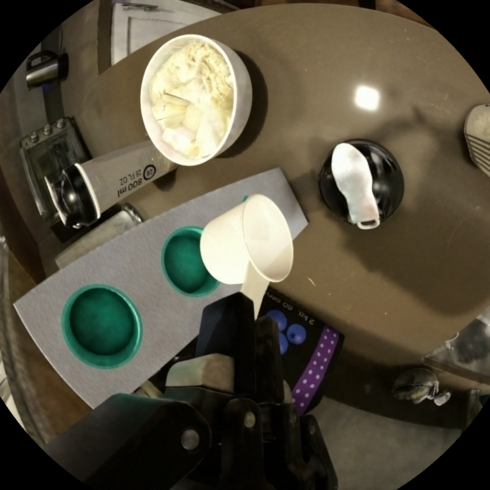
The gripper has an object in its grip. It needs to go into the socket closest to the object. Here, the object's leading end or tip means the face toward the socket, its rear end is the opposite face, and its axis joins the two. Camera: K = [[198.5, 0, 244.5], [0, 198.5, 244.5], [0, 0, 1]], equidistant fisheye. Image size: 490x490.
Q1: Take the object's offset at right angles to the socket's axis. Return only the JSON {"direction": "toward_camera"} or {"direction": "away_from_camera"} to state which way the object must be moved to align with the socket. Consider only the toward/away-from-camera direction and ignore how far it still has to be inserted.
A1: {"direction": "toward_camera"}
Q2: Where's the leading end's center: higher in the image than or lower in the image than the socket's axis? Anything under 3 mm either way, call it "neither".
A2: neither
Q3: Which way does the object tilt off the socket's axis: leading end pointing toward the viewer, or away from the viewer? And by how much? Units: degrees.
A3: 9° toward
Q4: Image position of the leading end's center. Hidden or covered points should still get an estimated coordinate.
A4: (225,251)
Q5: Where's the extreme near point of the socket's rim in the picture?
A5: (165,270)
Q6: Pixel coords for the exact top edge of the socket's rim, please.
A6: (186,228)
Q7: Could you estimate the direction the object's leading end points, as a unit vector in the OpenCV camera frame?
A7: [-0.75, 0.23, 0.62]
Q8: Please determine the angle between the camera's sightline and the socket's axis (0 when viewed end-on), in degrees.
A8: 28
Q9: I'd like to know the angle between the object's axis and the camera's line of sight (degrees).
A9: 46
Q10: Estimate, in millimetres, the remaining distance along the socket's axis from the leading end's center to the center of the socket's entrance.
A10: 18.9 mm
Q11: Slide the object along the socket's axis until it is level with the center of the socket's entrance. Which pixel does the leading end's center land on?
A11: (211,255)
